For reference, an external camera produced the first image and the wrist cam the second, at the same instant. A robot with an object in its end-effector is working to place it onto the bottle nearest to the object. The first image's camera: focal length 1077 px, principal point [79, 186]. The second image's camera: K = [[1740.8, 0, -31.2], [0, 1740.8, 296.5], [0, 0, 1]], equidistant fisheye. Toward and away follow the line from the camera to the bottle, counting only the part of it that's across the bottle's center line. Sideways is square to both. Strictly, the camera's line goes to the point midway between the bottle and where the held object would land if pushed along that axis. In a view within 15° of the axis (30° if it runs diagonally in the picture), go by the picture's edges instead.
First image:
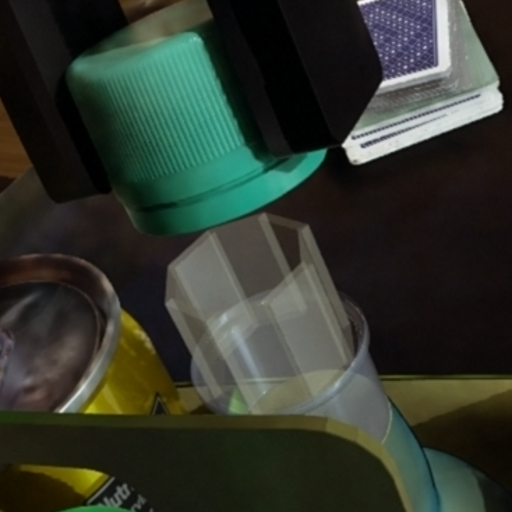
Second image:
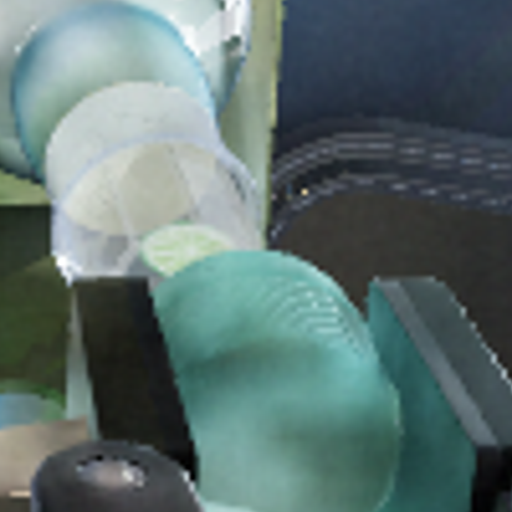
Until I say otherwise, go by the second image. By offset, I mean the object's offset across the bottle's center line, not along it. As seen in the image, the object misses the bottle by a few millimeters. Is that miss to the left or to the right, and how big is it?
To the right, 3.4 mm
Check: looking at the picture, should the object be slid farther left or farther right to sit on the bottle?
Farther left
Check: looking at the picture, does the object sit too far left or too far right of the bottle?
Too far right
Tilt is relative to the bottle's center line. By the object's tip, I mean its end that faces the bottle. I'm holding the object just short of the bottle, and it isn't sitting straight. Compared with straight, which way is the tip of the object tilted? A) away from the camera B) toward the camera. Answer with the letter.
A
